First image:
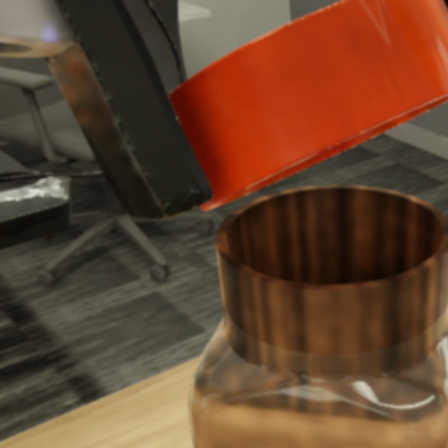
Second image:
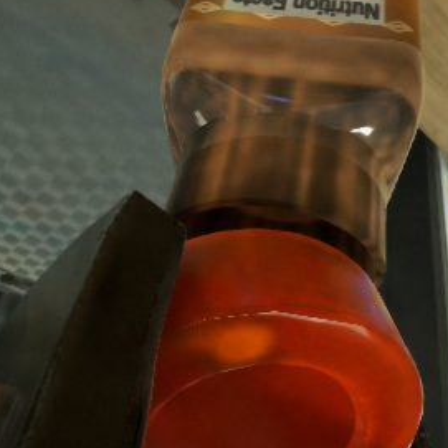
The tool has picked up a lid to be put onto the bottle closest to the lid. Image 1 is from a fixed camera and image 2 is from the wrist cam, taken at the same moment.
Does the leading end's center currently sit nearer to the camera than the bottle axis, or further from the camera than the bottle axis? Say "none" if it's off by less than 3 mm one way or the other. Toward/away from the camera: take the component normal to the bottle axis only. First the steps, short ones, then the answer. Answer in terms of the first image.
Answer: The first image: leading end at (341, 148), bottle at (334, 231)
The second image: leading end at (244, 358), bottle at (267, 268)
Let g be the gap along the axis, d the offset away from the first image's camera, and s the offset to the right in the first image
s ≈ 1.5 mm
In the first image it looks 12.1 mm out along the axis: 0.9 g + 0.45 d = 12.1
In the second image it looks -1.5 mm across the axis (right is positive): 0.96 d + 0.29 s = -1.5
Solving: g = 14.5 mm, d = -2.0 mm
So: none
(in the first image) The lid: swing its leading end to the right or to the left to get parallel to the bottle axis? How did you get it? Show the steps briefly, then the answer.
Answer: Leading end at (341, 148)
10 mm back along its center line: (311, 84)
If it were straight, that would be at (339, 80)
The difference has a component of 27.7 px to the left
At about 7.02 px/mm, that's 27.7 / 7.02 = 3.9 mm
Its tail end leans asin(3.9 / 10) = 23° that way, so its leading end points to the right
So: left
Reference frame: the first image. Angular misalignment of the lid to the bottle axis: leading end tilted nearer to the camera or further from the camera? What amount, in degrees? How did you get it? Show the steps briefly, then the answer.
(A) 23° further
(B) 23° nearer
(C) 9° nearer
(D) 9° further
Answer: If it were straight, the lid would be seen about 69° from end-on
It's seen about 92° from end-on
Its tail end leans 92 - 69 = 23° further from the camera, so its leading end points nearer to the camera
So: B
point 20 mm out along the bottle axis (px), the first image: (329, 107)
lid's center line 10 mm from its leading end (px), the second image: (251, 413)
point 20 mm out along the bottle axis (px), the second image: (248, 393)
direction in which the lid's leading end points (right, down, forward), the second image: [-0.17, -0.51, 0.84]
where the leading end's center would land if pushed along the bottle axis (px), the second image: (258, 272)
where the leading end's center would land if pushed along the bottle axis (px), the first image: (344, 236)
